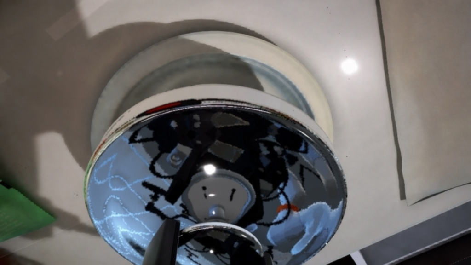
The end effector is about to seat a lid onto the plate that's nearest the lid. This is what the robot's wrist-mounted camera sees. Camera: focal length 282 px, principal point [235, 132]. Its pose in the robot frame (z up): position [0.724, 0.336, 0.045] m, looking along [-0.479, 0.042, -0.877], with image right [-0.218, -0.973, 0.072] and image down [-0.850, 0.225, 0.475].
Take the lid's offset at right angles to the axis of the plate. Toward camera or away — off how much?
2.4 mm away from the camera.
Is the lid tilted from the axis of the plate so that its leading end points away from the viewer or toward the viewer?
Toward
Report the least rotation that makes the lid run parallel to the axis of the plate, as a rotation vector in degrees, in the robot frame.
[5, 4, 0]
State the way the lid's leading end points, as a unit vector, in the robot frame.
[0.06, -0.08, -0.99]
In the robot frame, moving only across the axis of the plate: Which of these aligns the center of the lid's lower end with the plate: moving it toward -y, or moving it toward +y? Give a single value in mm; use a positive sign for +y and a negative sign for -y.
0.6
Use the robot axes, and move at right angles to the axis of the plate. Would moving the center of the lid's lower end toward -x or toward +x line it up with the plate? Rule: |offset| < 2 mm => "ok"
+x
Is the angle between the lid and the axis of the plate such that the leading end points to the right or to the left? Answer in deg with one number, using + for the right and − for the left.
4
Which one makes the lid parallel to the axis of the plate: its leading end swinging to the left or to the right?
Left
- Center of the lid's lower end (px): [218, 194]
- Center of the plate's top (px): [215, 159]
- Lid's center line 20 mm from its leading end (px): [216, 223]
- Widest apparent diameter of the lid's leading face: 244 px
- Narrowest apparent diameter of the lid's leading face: 180 px
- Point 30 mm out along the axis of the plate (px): [216, 190]
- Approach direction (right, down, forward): [-0.07, -0.48, 0.88]
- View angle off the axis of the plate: 34°
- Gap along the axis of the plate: 30.2 mm
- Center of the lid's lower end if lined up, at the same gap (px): [216, 190]
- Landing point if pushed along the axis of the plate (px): [217, 162]
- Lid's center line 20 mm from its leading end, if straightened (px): [219, 221]
